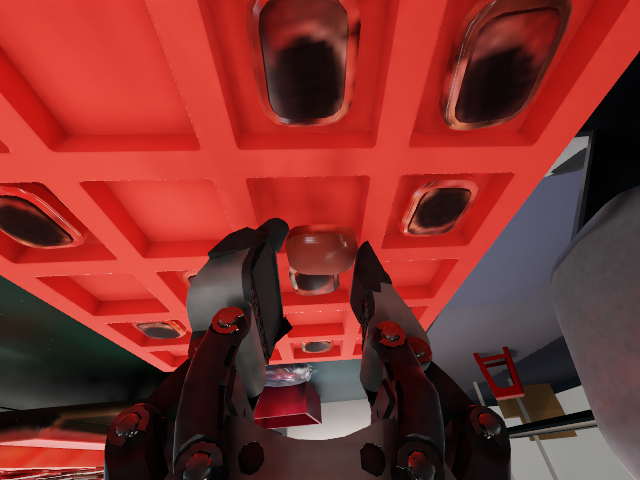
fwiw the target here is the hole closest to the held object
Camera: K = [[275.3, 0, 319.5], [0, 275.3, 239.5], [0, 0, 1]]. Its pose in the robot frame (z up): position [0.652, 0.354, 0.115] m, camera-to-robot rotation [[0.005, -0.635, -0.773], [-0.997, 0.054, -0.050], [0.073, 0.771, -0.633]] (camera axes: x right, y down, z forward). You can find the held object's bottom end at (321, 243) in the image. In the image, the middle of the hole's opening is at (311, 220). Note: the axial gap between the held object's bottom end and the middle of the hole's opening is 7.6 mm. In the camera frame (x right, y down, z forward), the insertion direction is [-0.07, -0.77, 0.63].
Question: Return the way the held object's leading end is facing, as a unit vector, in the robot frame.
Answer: [0.15, -0.07, -0.99]
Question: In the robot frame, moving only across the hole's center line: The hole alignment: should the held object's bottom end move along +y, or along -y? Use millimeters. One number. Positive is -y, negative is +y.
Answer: -4.4
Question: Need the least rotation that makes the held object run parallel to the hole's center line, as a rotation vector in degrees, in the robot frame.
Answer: [4, 9, 0]
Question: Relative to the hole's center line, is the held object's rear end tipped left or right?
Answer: left
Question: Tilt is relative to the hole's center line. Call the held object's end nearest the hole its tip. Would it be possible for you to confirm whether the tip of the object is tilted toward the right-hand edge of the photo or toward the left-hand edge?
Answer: It is tilted toward the right-hand edge.
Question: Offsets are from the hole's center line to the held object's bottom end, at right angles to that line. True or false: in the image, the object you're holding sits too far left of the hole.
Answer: False
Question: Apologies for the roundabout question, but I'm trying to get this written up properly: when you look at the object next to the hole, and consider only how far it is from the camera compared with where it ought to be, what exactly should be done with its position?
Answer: Move it closer to the camera
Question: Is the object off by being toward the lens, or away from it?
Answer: Away from the lens, 9.1 mm.
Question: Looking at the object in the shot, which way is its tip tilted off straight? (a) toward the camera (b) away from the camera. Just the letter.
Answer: a
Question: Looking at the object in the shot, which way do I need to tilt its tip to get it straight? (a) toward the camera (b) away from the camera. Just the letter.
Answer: b
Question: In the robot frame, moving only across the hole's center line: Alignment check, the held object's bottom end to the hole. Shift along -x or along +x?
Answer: +x
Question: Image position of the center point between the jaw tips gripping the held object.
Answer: (320, 254)
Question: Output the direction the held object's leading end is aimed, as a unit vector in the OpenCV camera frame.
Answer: [0.00, -0.86, 0.51]
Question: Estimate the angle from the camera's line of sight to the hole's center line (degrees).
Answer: 47°
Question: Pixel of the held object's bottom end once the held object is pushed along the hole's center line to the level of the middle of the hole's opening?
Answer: (320, 231)
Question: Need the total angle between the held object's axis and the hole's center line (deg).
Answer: 10°
